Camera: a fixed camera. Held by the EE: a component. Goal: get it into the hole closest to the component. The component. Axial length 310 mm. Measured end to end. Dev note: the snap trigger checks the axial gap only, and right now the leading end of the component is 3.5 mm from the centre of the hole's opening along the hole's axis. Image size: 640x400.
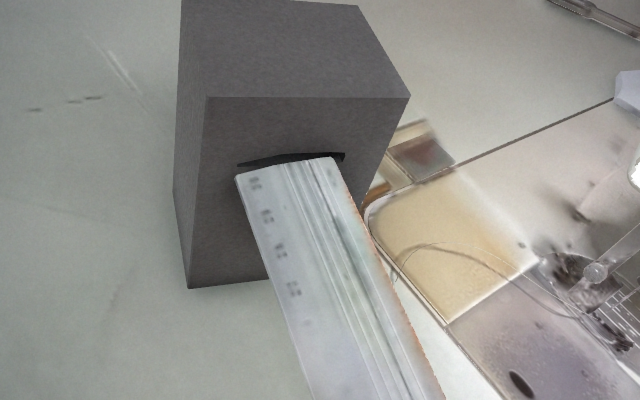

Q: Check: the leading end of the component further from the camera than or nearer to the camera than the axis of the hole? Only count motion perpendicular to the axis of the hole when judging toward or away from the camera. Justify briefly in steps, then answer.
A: Leading end at (285, 165), hole at (293, 159)
Gap along the axis ≈ 3.5 mm
Pushed straight in, it lands at (282, 155)
Its miss has a component of 6.7 px nearer to the camera
Scale that way ≈ 2.41 px/mm
Offset = 6.7 / 2.41 = 2.8 mm
So: Nearer
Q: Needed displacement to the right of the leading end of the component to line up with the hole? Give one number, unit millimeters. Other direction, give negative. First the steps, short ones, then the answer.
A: Leading end at (285, 165), hole at (293, 159)
Gap along the axis ≈ 3.5 mm
Pushed straight in, it lands at (282, 155)
Its miss has a component of 9.5 px to the left
Scale that way ≈ 3.62 px/mm
Offset = 9.5 / 3.62 = 2.6 mm
So: 2.6
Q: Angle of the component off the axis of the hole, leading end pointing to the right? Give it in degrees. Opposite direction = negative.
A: -3
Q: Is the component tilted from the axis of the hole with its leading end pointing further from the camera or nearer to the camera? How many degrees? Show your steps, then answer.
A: If it were straight, the component would be seen about 49° from end-on
It's seen about 59° from end-on
Its rear end leans 59 - 49 = 10° further from the camera, so its leading end points nearer to the camera
So: 10 degrees nearer
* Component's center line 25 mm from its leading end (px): (318, 244)
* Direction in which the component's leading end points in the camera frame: [-0.36, -0.82, 0.44]
